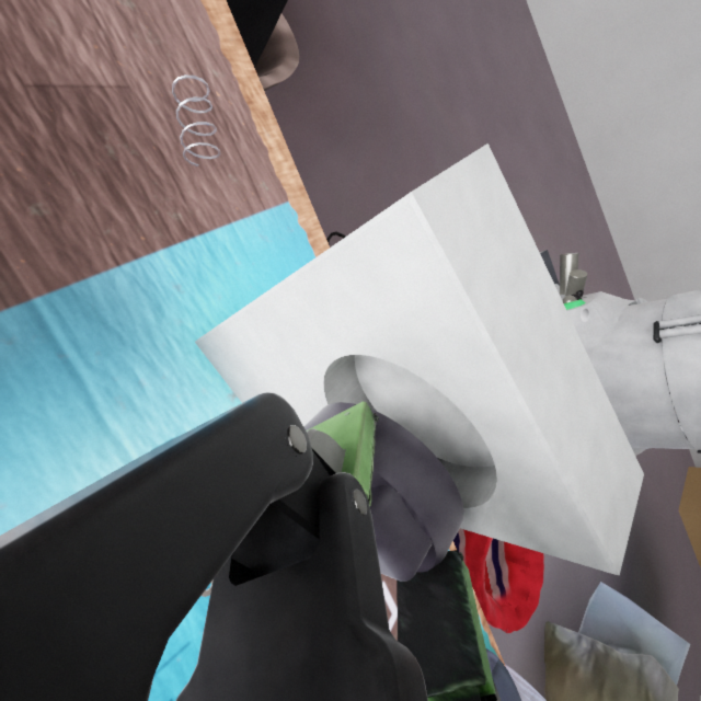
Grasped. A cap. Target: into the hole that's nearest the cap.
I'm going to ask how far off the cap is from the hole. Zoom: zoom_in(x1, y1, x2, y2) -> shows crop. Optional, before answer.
zoom_in(260, 260, 630, 630)
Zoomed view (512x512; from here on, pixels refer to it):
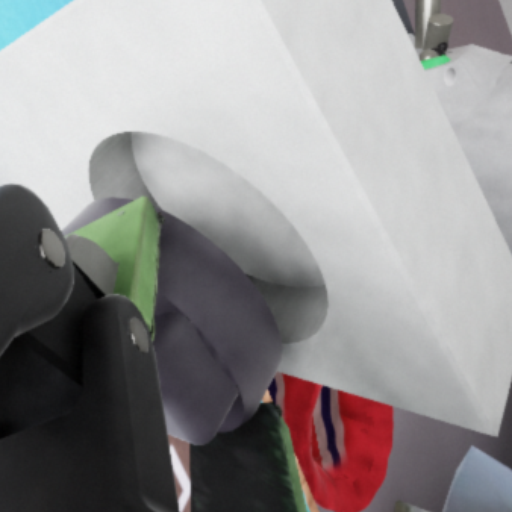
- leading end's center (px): (169, 290)
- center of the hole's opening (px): (191, 243)
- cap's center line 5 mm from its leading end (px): (159, 305)
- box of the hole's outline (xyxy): [88, 131, 328, 343]
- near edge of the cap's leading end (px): (211, 239)
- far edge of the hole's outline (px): (159, 286)
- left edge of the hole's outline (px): (89, 159)
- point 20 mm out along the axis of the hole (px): (139, 309)
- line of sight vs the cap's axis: 63.2°
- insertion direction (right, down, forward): [0.62, -0.57, 0.54]
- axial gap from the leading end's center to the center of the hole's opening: 3.1 mm
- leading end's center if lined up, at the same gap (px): (184, 252)
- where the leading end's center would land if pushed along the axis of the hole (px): (176, 282)
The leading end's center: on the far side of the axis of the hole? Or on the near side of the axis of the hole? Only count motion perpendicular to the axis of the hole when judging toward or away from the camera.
far side
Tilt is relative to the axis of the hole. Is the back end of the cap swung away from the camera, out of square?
No
